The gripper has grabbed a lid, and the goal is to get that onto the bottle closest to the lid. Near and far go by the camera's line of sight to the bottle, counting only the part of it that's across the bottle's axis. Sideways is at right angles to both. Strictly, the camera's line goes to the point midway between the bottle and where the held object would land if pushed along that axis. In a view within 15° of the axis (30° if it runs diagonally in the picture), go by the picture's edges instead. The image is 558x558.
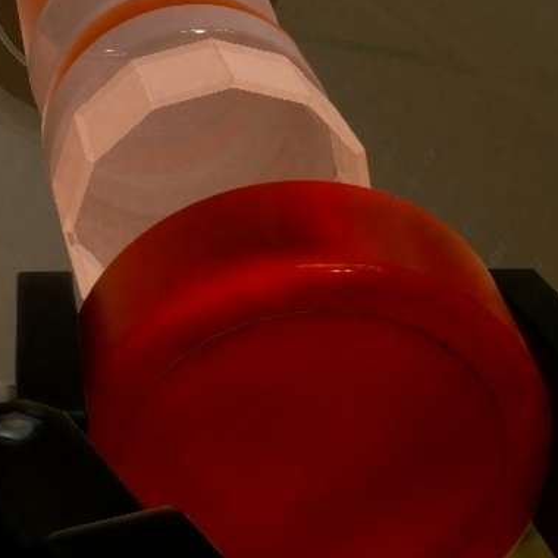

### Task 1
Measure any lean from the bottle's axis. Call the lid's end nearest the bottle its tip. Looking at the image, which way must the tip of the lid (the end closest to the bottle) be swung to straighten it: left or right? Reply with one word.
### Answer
left
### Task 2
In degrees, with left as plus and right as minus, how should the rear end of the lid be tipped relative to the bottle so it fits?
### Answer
-5°
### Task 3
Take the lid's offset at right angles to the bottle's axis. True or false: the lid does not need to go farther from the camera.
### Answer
False
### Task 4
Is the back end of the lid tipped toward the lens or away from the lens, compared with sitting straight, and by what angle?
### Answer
Toward the lens, 3°
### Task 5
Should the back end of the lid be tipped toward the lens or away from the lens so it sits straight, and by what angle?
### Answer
Away from the lens, 3°
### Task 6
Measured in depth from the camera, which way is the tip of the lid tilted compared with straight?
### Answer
Away from the camera
